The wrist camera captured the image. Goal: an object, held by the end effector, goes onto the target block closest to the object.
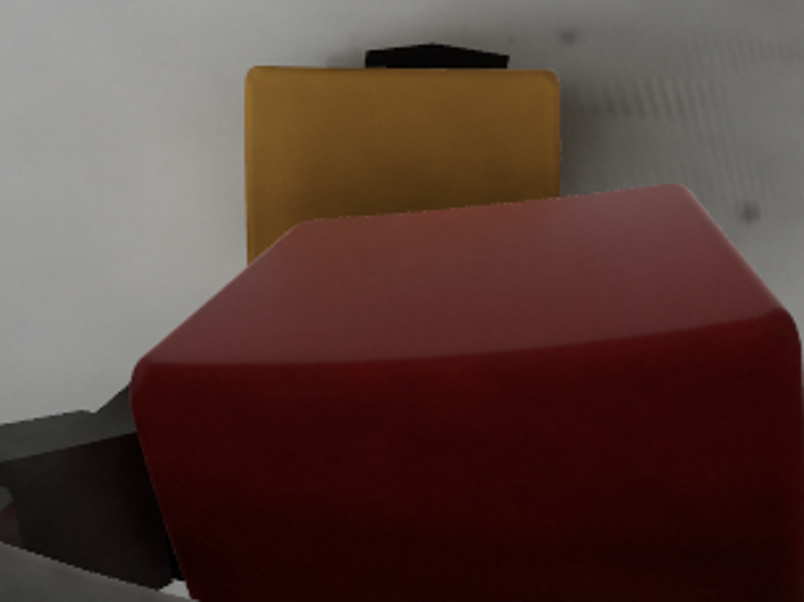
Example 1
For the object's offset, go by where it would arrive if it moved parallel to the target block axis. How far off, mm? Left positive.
-12.5 mm
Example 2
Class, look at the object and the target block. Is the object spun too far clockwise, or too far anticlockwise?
anticlockwise
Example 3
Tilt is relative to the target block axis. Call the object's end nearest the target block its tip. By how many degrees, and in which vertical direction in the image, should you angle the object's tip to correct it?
5° down
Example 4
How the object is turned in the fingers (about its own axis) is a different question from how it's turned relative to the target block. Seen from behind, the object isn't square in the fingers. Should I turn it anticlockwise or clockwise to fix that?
clockwise
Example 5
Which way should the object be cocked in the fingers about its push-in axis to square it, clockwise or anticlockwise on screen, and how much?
clockwise, 10°
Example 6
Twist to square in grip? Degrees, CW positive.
+10°
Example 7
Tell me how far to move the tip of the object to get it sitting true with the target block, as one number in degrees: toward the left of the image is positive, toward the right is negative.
10°
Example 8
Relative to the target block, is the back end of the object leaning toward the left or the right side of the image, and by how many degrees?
Toward the left side, 10 degrees
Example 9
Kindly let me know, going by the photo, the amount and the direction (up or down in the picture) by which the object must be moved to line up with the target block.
Up, 15.7 mm
